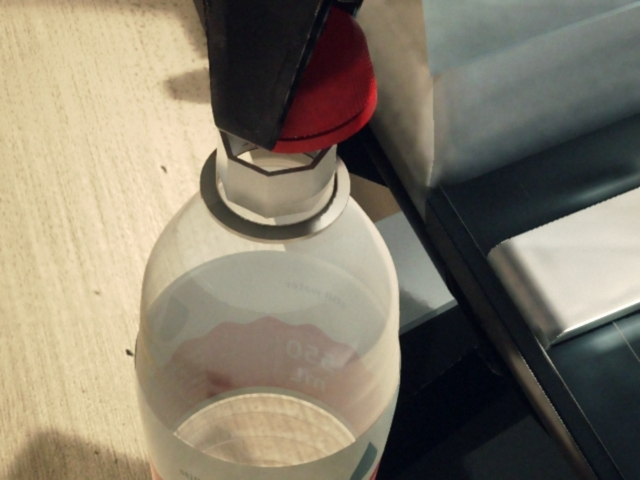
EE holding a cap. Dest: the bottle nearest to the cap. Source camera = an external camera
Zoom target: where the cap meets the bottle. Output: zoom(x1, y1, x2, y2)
zoom(190, 0, 480, 290)
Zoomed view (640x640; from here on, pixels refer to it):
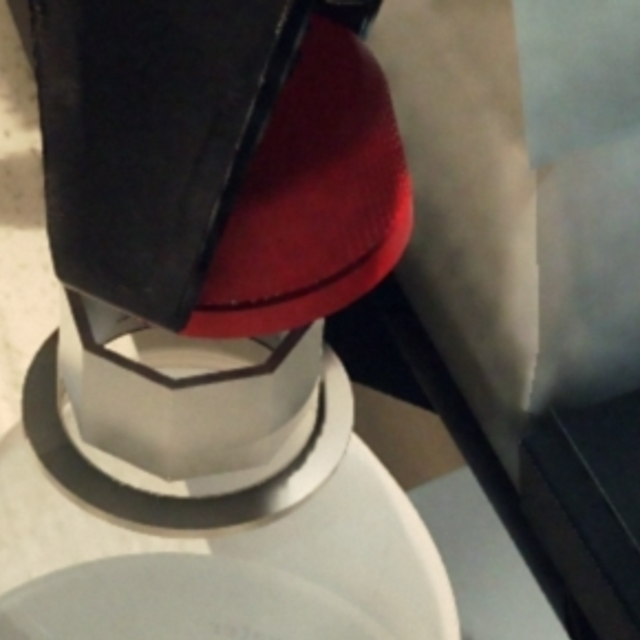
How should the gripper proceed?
Swing the cap's top 11.8° right and 6.5° toward the camera, pivoting on its lower end. Move the cap 5.7 mm left and 1.1 mm toward the camera. Then guide it straight on.
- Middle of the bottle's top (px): (190, 292)
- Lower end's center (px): (253, 232)
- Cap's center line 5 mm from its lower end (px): (244, 191)
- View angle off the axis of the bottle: 44.0°
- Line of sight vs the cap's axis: 52.3°
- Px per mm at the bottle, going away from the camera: 7.5
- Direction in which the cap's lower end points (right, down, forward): [0.16, 0.72, 0.68]
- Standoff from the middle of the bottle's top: 7.3 mm
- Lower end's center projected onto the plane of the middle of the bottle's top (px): (250, 286)
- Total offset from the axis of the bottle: 5.8 mm
